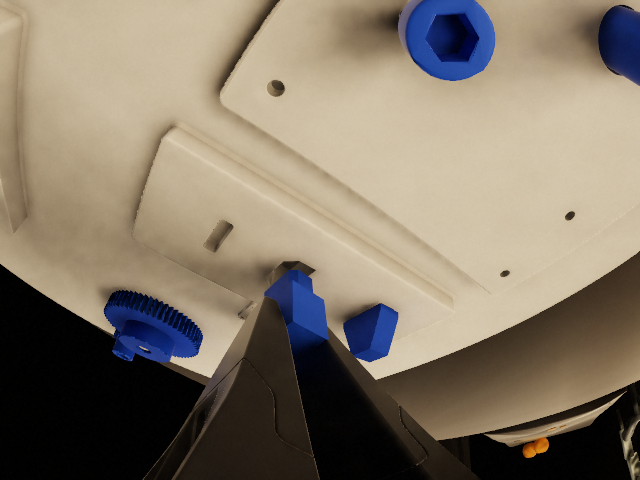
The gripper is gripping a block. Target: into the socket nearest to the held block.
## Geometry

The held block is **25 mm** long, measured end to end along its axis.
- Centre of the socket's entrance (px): x=287, y=276
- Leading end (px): x=285, y=287
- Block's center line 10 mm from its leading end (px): x=285, y=309
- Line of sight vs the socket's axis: 54°
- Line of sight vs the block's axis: 42°
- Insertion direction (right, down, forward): [0.09, -0.72, 0.69]
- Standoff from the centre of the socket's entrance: 4.4 mm
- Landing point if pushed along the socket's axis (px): x=288, y=276
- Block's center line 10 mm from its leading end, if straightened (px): x=280, y=313
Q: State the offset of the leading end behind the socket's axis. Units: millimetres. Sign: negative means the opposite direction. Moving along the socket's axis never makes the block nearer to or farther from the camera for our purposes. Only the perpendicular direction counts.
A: 0.2
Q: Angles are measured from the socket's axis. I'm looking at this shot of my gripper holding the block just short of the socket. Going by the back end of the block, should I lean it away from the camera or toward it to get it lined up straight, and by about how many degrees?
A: Away from the camera, 14°
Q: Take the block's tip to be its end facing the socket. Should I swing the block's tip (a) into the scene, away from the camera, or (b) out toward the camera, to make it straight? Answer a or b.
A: b
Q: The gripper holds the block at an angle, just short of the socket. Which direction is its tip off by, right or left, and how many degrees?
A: Left, 7 degrees
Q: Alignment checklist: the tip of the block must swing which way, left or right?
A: right
